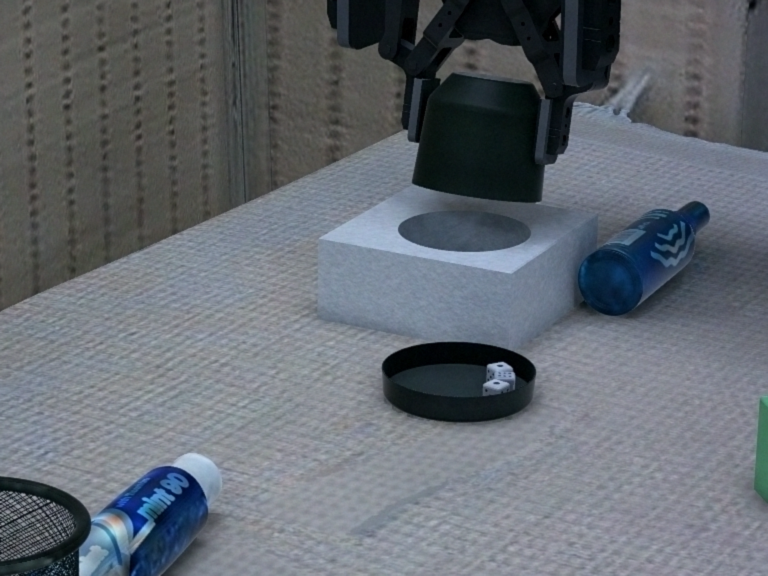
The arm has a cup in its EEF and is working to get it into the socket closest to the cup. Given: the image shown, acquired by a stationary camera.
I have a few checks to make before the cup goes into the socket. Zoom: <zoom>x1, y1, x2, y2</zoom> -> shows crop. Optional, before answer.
<zoom>350, 20, 620, 290</zoom>
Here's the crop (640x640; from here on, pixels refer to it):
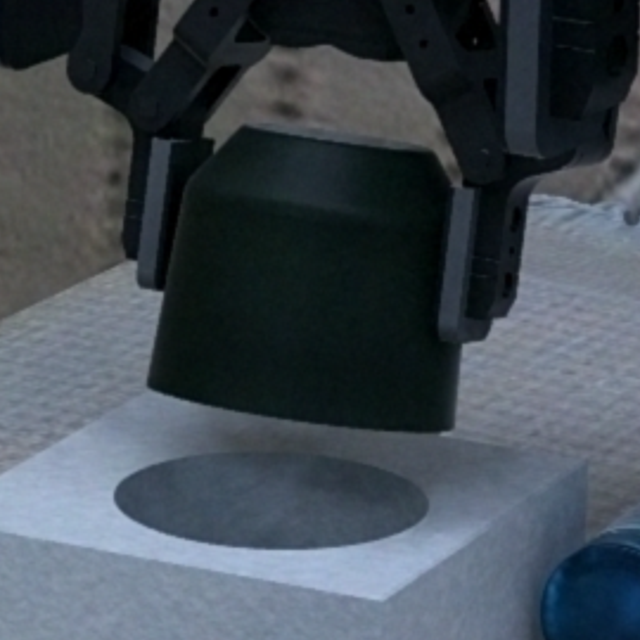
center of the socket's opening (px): (271, 499)
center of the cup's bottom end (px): (300, 406)
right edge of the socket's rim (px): (429, 504)
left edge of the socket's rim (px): (113, 494)
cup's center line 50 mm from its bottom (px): (329, 203)
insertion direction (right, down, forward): [-0.02, 0.94, 0.33]
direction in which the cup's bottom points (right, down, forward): [-0.14, 0.98, 0.14]
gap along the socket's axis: 23.7 mm
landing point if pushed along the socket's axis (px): (297, 498)

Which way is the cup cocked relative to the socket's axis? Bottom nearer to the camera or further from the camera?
nearer

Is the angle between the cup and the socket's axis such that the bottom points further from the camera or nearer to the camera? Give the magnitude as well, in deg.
nearer, 11.4 degrees

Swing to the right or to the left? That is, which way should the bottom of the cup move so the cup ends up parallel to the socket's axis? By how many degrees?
right, 6.2 degrees

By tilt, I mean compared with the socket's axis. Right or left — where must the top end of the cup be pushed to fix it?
It must be pushed to the left.
